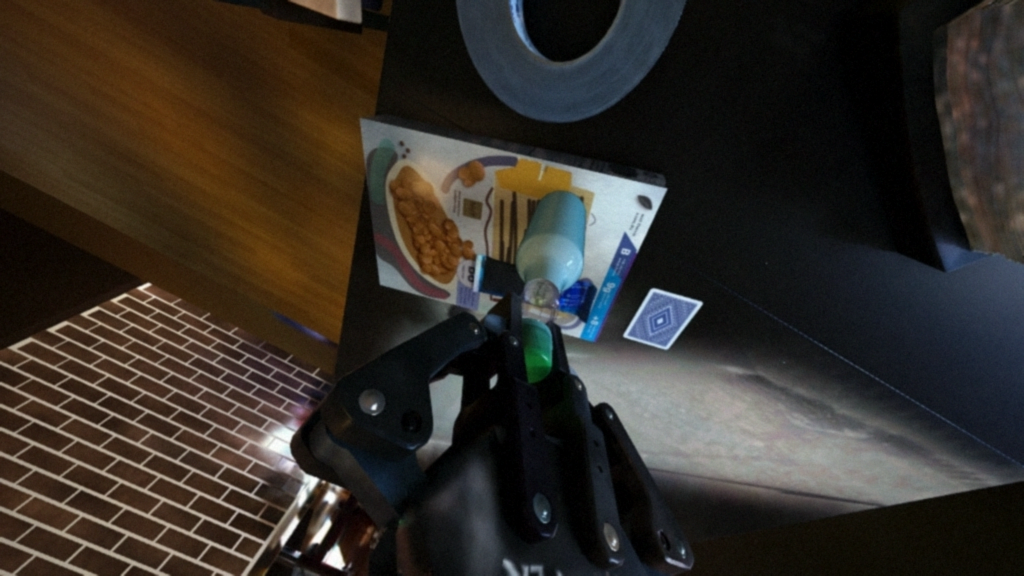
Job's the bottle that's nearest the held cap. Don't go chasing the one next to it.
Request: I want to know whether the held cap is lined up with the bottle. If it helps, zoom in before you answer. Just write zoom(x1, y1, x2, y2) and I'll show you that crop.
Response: zoom(480, 290, 580, 390)
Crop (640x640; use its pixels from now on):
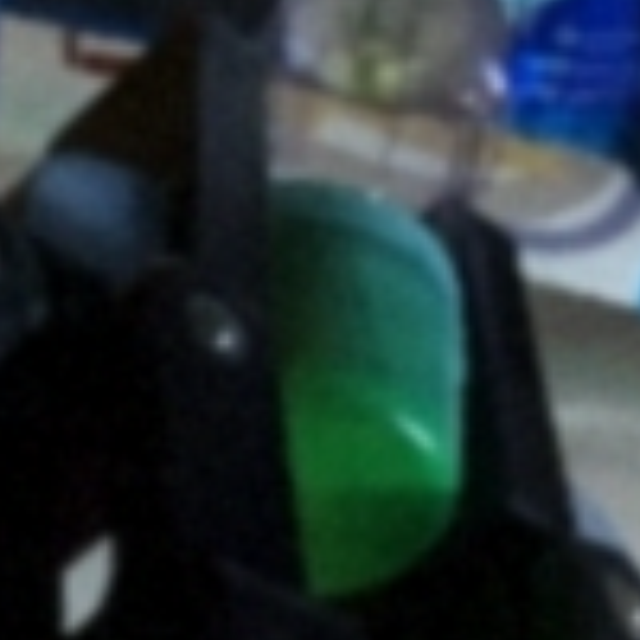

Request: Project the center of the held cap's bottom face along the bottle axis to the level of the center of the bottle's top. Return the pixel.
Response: (312, 242)

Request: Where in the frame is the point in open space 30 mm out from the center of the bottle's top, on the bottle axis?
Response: (266, 537)

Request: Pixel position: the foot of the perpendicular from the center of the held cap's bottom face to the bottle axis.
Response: (325, 301)

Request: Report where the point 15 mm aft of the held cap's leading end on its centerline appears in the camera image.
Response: (290, 440)

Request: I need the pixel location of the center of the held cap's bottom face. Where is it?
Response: (298, 294)

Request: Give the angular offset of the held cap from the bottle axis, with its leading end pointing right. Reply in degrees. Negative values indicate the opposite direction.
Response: -9

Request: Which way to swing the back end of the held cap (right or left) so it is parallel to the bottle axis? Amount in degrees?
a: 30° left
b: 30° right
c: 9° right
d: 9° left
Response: d

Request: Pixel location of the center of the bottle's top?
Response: (338, 248)

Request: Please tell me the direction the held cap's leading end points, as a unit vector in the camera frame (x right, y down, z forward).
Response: [0.08, -0.59, 0.80]

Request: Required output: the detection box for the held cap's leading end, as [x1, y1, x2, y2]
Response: [139, 176, 457, 402]
